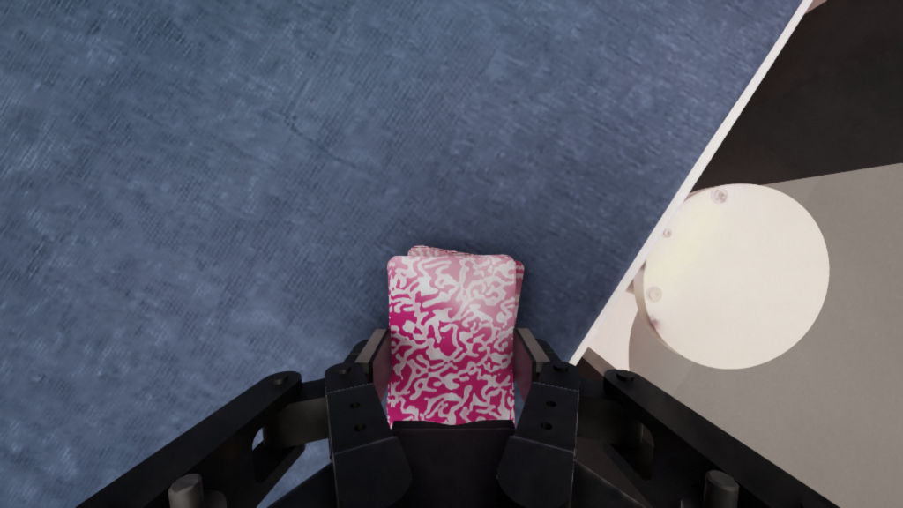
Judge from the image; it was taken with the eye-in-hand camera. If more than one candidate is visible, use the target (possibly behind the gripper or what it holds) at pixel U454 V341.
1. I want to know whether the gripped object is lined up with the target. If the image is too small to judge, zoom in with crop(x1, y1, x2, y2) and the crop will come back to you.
crop(280, 158, 630, 508)
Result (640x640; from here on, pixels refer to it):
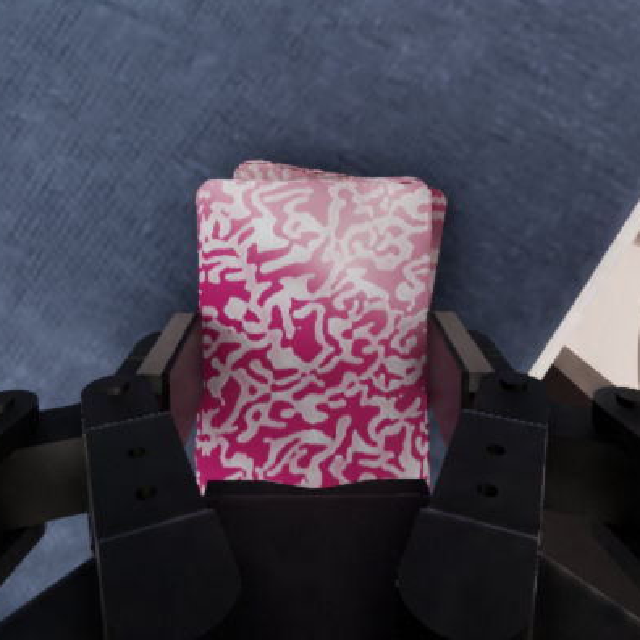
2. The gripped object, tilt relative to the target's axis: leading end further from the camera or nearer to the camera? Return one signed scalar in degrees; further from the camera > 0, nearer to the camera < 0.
0
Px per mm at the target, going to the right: 3.7
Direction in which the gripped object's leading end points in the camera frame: [-0.01, -0.06, 1.00]
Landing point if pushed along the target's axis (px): (317, 336)
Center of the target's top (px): (319, 334)
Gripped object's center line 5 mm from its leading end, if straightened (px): (318, 351)
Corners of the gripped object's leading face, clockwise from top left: (199, 180), (426, 174), (431, 501), (212, 508)
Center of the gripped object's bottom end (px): (317, 344)
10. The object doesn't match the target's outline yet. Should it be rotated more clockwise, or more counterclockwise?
It should be rotated more clockwise.
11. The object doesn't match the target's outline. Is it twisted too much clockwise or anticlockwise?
anticlockwise
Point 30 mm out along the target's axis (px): (321, 379)
